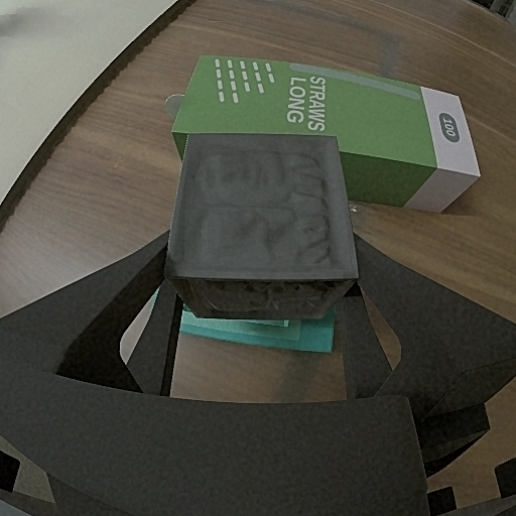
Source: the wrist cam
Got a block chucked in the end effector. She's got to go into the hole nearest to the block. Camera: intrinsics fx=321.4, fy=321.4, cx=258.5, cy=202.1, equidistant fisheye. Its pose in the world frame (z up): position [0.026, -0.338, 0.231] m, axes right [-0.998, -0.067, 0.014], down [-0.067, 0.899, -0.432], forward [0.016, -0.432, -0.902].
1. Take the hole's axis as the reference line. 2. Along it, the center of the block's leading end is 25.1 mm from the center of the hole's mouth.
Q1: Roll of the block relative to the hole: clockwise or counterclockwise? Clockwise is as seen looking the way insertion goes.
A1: counterclockwise
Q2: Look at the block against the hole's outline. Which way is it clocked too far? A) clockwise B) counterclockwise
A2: B
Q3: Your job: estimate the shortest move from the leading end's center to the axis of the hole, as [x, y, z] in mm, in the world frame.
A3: [8.6, -2.2, 0.0]
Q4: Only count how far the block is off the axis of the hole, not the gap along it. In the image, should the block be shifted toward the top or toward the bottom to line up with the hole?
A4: Toward the top
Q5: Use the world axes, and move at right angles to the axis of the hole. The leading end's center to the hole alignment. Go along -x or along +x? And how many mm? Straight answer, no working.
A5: 8.6 mm +x
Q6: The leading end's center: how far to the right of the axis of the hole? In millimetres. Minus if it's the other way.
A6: 8.5
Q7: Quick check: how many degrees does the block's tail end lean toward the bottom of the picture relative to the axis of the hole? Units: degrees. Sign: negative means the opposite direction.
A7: -7
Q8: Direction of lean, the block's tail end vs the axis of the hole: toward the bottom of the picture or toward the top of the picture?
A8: up
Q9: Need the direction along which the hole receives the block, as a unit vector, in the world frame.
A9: [0.00, 0.00, -1.00]
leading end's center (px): (259, 262)
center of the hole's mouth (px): (242, 269)
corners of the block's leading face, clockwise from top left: (205, 210), (314, 211), (322, 319), (195, 318)
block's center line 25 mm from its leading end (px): (260, 237)
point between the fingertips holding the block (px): (261, 238)
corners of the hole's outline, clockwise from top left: (202, 215), (298, 228), (287, 326), (182, 310)
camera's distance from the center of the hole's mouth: 17.0 cm
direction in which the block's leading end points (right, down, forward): [-0.01, 0.54, 0.84]
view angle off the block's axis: 22°
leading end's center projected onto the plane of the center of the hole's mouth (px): (258, 274)
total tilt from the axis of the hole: 7°
